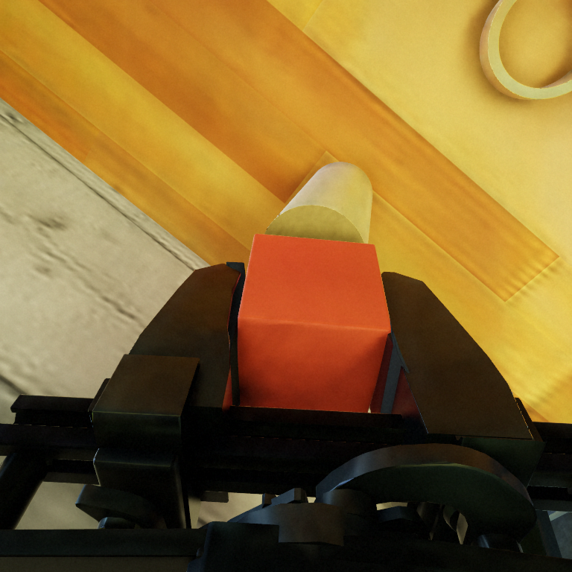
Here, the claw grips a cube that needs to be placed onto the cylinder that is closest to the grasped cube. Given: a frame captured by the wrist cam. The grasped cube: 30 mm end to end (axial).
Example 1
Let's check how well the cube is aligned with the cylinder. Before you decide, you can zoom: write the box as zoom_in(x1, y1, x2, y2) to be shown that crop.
zoom_in(130, 120, 420, 410)
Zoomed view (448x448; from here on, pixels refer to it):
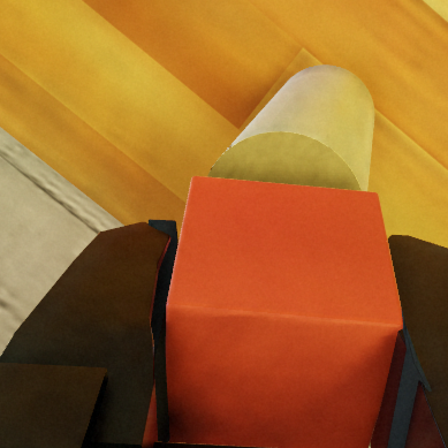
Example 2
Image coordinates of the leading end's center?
(275, 257)
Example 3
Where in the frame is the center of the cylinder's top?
(280, 213)
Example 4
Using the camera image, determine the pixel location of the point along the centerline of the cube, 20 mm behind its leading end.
(274, 340)
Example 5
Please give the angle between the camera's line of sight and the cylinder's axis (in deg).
20.5 degrees
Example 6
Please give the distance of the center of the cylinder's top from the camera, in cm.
12.2 cm
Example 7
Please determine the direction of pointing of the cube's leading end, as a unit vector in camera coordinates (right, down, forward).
[0.05, -0.60, 0.80]
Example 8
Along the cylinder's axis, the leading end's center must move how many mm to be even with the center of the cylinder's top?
8.0 mm
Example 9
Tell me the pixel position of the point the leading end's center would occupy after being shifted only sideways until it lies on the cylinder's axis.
(274, 229)
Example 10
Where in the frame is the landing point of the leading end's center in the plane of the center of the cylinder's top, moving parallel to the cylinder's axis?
(282, 240)
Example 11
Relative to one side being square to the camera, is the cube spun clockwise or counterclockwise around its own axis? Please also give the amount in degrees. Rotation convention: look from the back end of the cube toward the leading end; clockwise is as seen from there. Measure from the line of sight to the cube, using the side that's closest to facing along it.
clockwise, 5.6 degrees
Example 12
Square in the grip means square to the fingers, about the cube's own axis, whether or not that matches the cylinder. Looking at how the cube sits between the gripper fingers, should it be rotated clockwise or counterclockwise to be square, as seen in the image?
Counterclockwise
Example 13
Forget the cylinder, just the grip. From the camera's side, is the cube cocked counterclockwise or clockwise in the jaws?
clockwise
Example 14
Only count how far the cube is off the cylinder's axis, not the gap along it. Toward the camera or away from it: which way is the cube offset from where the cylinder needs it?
Away
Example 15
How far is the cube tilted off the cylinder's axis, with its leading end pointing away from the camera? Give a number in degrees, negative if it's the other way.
-10.9
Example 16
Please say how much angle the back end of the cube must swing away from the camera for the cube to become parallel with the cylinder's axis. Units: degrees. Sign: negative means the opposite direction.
-10.9
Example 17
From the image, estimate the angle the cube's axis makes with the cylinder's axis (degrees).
16.6 degrees
